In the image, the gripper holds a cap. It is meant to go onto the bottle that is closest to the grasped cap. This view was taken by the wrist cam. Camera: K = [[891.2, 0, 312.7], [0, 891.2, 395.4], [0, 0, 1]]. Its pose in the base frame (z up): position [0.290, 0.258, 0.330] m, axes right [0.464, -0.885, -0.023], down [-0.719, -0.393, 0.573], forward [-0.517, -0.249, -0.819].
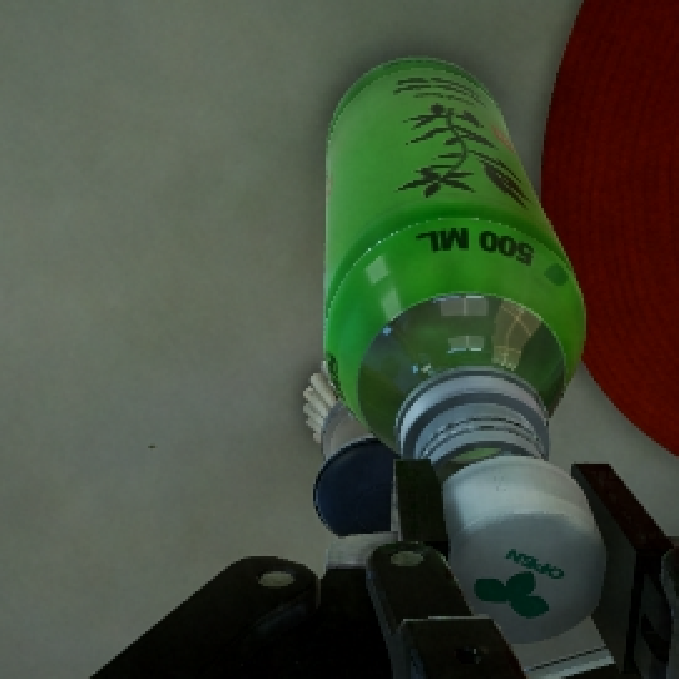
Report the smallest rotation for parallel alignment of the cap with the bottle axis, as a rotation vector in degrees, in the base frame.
[3, -6, 0]

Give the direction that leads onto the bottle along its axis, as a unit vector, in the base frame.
[0.00, 0.00, -1.00]

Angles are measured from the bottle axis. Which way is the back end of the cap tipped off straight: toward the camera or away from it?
The back end is tipped toward the camera.

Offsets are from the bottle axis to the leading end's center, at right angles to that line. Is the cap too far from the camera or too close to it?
Too close to the camera, by 3 mm.

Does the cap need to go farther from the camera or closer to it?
Farther from the camera, by 3 mm.

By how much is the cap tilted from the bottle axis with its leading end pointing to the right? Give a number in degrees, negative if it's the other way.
-1
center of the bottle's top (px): [484, 491]
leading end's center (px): [505, 520]
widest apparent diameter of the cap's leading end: 165 px
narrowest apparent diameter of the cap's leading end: 130 px
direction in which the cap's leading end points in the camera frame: [0.03, -0.48, 0.88]
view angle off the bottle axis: 42 deg
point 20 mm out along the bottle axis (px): [498, 565]
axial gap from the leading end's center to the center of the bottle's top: 13 mm
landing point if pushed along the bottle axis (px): [495, 476]
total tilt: 6 deg
